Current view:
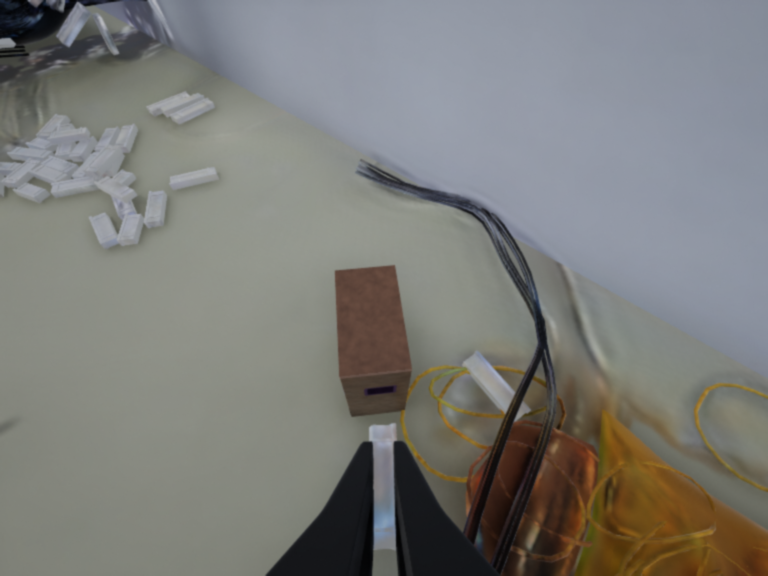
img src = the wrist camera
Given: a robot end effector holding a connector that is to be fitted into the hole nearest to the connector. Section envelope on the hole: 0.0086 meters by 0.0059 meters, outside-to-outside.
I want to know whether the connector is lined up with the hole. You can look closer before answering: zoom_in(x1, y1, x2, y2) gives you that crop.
zoom_in(230, 346, 460, 576)
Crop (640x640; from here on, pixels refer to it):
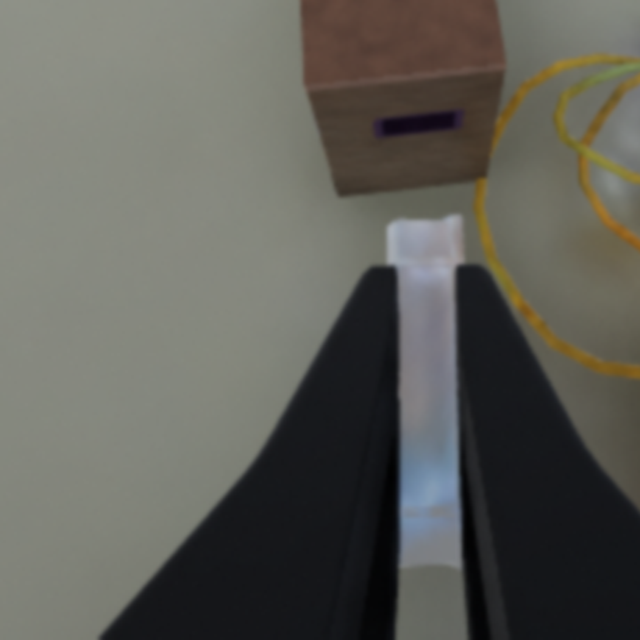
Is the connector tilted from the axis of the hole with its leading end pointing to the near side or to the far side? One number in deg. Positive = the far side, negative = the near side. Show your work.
If it were straight, the connector would be seen about 77° from end-on
It's seen about 81° from end-on
Its rear end leans 81 - 77 = 4° to the far side, so its leading end points to the near side
Final answer: -4
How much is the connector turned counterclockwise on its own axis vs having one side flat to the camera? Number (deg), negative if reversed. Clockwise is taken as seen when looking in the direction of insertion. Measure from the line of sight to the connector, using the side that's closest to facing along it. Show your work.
Across its leading end, its midline runs from [392, 216] to [456, 218]
Square to the camera, that would run from [391, 218] to [458, 216]
So it's rolled about 16° clockwise
Final answer: -16
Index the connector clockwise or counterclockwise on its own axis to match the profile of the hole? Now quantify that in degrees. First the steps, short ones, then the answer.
Across its leading end, its midline runs from [392, 216] to [456, 218]
Matched to the hole, that would run from [391, 218] to [458, 216]
So it's rolled about 16° clockwise
Final answer: 16 degrees counterclockwise
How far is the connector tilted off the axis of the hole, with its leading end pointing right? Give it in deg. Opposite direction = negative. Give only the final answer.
5
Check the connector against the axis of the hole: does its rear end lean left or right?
left
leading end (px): [424, 217]
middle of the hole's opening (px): [418, 124]
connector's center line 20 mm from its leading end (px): [427, 425]
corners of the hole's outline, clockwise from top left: [381, 120], [455, 111], [454, 127], [383, 135]
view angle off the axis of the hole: 72 degrees
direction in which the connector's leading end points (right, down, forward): [-0.02, -0.87, 0.50]
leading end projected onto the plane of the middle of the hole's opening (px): [414, 124]
